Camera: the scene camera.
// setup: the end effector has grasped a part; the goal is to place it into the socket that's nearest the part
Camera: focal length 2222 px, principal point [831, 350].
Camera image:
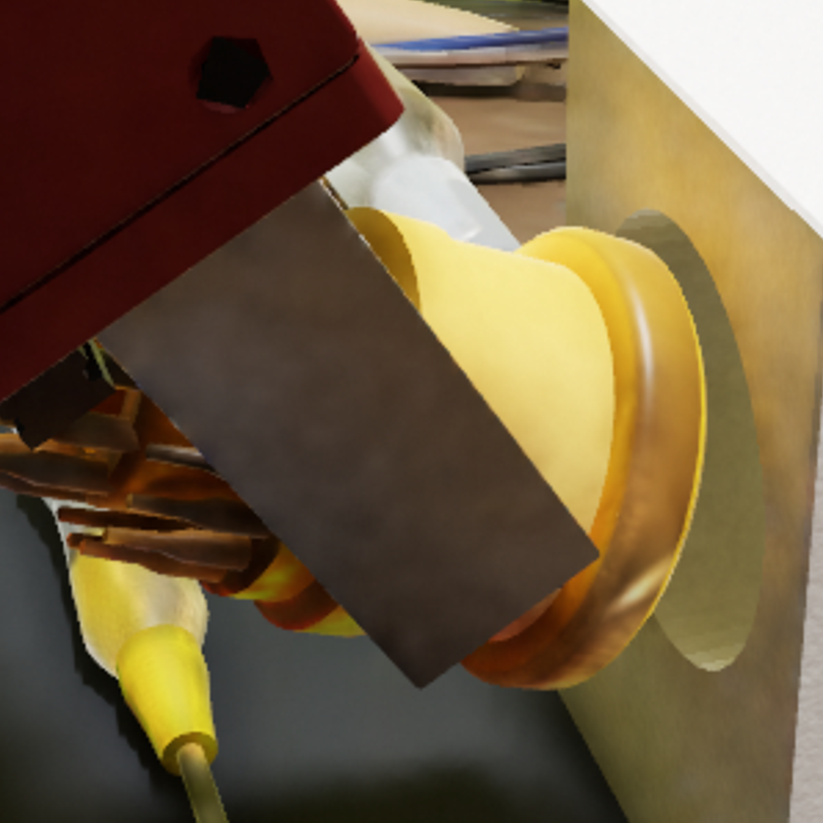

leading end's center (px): [587, 463]
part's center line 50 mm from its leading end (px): [202, 394]
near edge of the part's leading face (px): [711, 461]
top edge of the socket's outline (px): [635, 210]
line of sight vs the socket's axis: 71°
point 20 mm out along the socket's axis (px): [520, 464]
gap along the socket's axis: 11 mm
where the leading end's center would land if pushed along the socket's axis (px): [674, 449]
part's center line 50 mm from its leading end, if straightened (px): [176, 531]

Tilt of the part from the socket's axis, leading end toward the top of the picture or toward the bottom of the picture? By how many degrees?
down, 17°

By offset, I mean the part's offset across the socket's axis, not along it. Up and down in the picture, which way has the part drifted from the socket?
Down

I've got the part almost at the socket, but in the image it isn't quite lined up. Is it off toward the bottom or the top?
bottom

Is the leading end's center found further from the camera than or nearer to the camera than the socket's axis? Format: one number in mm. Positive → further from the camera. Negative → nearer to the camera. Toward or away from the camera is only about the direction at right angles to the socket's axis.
0

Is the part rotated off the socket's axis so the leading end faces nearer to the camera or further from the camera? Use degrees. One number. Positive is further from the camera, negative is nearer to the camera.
15

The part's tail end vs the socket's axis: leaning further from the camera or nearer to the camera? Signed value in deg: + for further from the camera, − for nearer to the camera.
-15
